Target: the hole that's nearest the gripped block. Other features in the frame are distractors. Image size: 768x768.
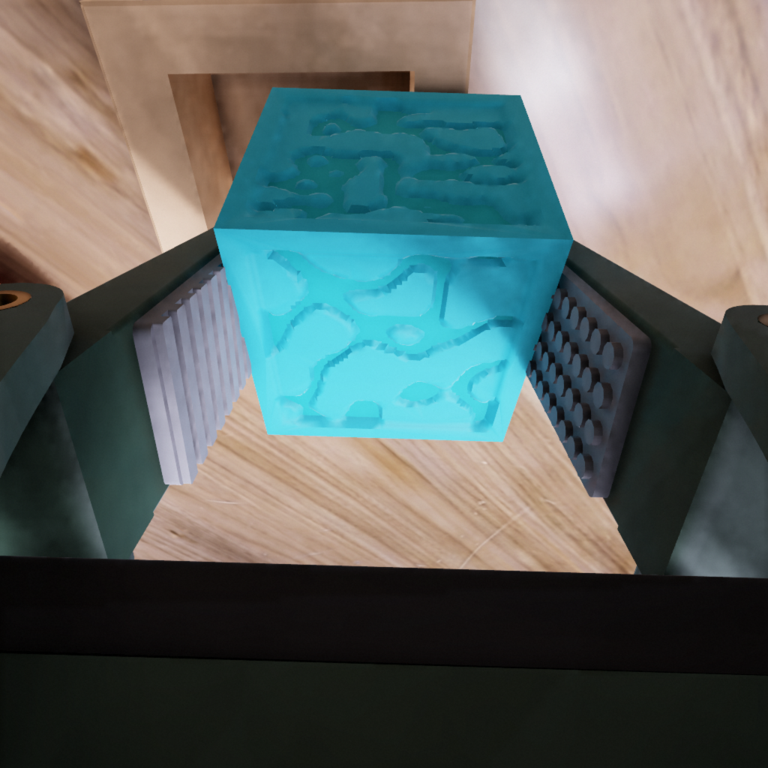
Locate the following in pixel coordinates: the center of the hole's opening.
(305, 194)
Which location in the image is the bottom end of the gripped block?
(392, 204)
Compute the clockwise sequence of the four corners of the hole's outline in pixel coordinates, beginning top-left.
(167, 74), (414, 71), (409, 286), (222, 287)
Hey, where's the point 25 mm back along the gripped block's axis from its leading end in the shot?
(390, 269)
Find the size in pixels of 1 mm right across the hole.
4.1
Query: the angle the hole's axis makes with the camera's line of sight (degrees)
24
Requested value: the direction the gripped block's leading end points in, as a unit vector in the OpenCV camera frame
[0.02, -0.76, 0.65]
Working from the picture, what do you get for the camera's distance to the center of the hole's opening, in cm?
13.7 cm
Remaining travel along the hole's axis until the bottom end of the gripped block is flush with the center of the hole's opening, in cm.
0.57 cm
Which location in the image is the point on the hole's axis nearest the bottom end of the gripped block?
(302, 204)
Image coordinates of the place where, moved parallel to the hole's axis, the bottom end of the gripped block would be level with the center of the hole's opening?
(392, 194)
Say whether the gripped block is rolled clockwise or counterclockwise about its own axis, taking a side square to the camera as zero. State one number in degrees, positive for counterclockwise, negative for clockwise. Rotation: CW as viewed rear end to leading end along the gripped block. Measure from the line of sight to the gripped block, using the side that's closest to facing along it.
-1
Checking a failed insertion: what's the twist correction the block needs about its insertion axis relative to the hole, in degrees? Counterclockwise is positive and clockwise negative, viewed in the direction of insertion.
2°
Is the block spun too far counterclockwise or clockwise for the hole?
Clockwise
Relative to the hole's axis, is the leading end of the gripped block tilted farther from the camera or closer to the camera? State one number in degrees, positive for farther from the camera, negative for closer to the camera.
-8
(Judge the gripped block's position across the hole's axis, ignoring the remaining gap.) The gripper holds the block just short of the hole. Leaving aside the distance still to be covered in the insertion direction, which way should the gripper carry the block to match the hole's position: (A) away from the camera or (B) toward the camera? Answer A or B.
A
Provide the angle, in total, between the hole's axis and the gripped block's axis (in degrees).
8
